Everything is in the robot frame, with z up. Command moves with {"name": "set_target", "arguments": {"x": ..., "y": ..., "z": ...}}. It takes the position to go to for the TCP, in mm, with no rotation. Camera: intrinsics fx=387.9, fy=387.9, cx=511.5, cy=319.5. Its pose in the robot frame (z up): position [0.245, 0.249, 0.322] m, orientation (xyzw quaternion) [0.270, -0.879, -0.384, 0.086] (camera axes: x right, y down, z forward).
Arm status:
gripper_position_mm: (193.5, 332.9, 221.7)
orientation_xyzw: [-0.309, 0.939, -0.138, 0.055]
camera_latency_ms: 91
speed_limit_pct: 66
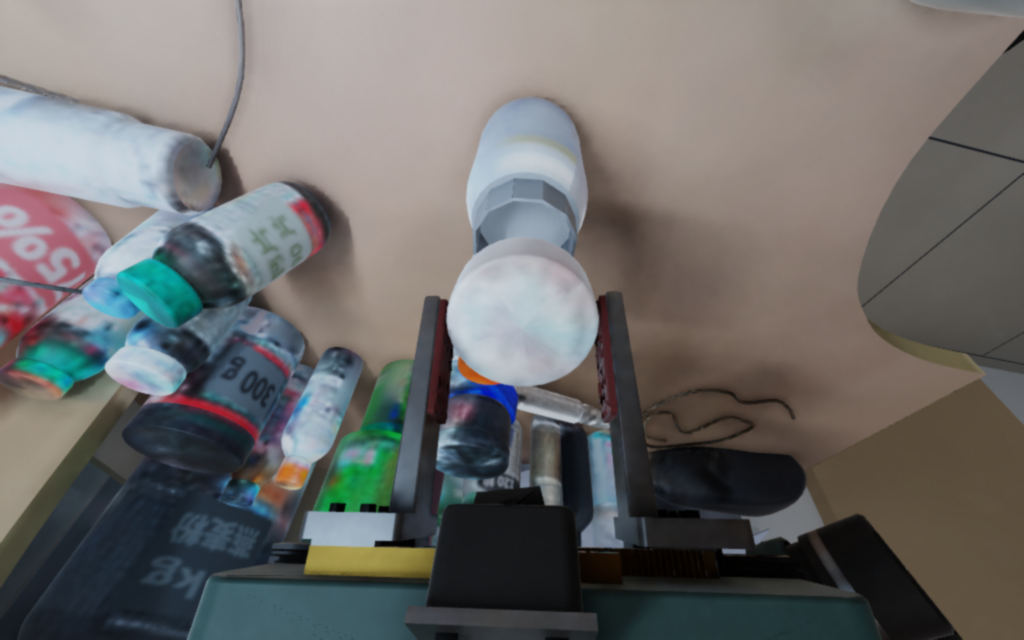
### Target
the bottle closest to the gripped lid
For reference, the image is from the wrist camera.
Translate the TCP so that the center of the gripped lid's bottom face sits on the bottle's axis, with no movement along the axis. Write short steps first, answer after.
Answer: Now at (193.5, 332.9, 221.7)
Move by (2.5, -2.2, 0.0)
x: 193.5 + 2.5 = 196.0
y: 332.9 - 2.2 = 330.7
z: 221.7 + 0.0 = 221.7
Answer: {"name": "set_target", "arguments": {"x": 196.0, "y": 330.7, "z": 221.7}}
